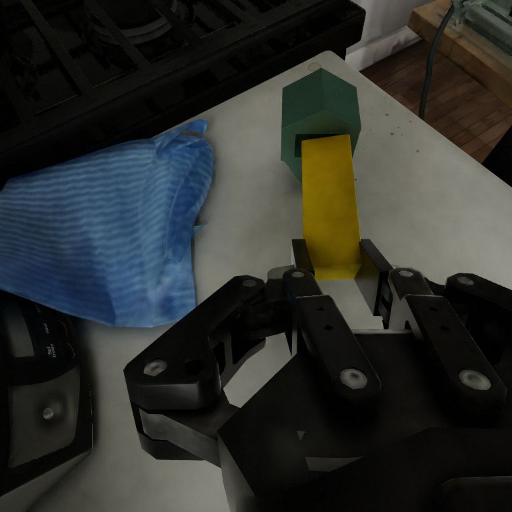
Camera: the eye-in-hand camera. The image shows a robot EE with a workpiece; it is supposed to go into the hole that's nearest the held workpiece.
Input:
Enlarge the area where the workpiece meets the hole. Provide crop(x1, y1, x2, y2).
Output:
crop(190, 110, 450, 370)
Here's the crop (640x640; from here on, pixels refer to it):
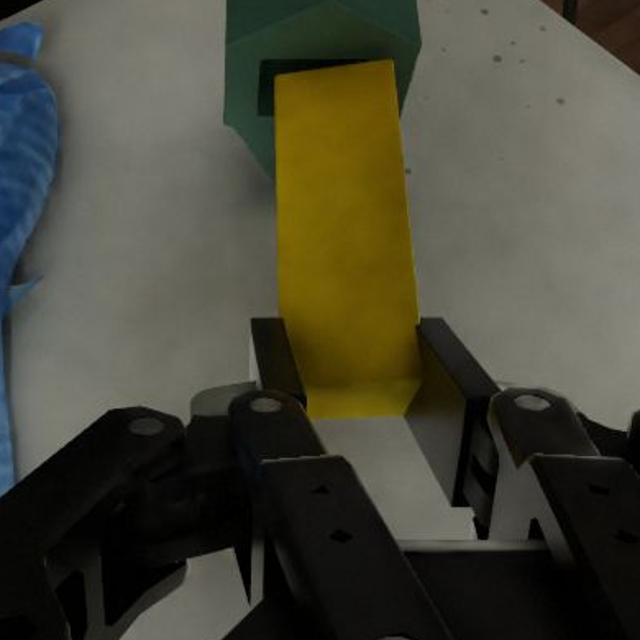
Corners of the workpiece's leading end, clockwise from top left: [273, 73], [393, 56], [392, 111], [282, 125]
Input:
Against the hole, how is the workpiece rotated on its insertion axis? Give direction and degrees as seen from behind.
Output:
Anticlockwise 11°
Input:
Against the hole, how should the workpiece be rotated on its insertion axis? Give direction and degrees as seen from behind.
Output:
Clockwise 11°
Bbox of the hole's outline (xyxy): [256, 58, 382, 116]
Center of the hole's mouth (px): [316, 88]
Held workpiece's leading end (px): [334, 92]
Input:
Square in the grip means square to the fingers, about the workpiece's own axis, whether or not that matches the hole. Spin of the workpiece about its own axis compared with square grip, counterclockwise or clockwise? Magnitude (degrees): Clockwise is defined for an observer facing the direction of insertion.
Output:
11 degrees counterclockwise
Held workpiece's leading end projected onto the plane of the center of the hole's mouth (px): [334, 85]
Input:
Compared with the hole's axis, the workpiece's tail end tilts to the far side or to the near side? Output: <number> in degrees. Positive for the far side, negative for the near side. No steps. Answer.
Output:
0
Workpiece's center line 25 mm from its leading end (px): [339, 173]
